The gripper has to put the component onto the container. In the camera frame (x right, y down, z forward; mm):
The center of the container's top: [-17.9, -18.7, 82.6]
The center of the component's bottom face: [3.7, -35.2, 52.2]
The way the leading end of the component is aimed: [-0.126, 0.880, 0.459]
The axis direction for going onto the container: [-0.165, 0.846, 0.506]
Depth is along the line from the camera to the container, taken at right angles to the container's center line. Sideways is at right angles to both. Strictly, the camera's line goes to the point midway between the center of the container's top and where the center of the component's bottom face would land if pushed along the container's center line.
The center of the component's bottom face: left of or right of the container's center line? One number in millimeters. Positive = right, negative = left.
15.1
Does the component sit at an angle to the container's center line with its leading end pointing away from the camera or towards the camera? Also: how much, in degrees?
3.5 degrees towards
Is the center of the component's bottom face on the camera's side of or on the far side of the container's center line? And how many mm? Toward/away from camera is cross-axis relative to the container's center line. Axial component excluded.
18.7 mm to the camera's side
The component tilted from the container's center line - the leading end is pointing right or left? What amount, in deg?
2.0 degrees right
